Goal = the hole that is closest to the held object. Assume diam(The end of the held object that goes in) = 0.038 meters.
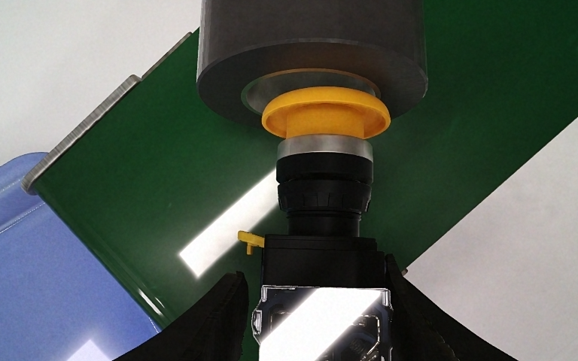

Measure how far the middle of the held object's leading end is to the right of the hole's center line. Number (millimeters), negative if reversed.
4.5

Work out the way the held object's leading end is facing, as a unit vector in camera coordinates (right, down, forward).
[0.03, -0.98, 0.20]

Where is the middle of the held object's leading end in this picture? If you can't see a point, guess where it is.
(325, 107)

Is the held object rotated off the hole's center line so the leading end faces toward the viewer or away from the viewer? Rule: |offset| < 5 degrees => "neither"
neither

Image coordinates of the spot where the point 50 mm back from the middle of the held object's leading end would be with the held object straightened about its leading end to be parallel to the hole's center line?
(325, 277)

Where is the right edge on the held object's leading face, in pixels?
(383, 107)

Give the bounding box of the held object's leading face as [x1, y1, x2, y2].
[267, 81, 384, 127]

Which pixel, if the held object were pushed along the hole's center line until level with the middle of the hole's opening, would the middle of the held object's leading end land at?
(325, 101)

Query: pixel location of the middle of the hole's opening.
(310, 100)

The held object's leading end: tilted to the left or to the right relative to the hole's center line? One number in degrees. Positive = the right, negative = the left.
1

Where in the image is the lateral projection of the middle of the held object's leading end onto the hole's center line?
(310, 107)

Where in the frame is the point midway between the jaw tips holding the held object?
(320, 294)

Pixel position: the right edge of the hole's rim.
(374, 99)

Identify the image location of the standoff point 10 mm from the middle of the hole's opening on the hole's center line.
(309, 132)
